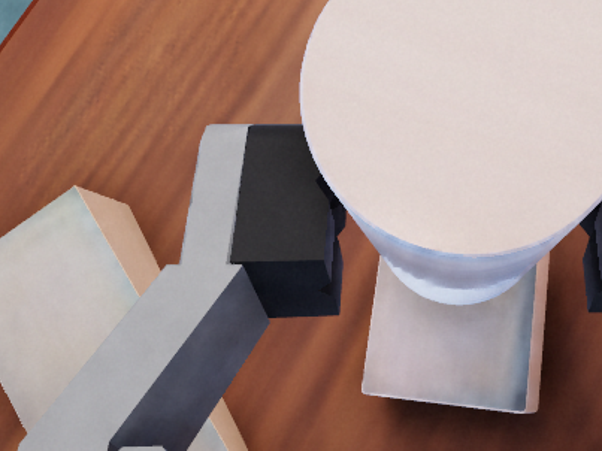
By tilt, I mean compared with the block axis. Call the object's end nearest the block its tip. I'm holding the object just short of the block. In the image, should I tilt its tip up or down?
Down

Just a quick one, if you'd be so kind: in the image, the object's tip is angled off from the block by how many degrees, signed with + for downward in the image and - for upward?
-3°

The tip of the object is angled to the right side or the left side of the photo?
It is angled to the left side.
